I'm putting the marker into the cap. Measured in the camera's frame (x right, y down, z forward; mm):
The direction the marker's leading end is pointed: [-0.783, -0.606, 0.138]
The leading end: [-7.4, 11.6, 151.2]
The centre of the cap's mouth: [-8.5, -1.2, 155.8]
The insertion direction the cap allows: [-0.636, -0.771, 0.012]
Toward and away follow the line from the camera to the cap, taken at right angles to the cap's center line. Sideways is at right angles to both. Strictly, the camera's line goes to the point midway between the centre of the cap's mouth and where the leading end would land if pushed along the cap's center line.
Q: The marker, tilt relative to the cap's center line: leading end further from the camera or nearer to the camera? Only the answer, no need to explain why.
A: Further

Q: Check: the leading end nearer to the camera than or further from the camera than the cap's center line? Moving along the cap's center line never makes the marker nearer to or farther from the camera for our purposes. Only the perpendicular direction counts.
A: Nearer

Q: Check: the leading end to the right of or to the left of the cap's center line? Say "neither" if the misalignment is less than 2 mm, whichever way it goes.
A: Left

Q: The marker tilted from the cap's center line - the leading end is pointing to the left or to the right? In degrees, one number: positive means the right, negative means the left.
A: -12.1
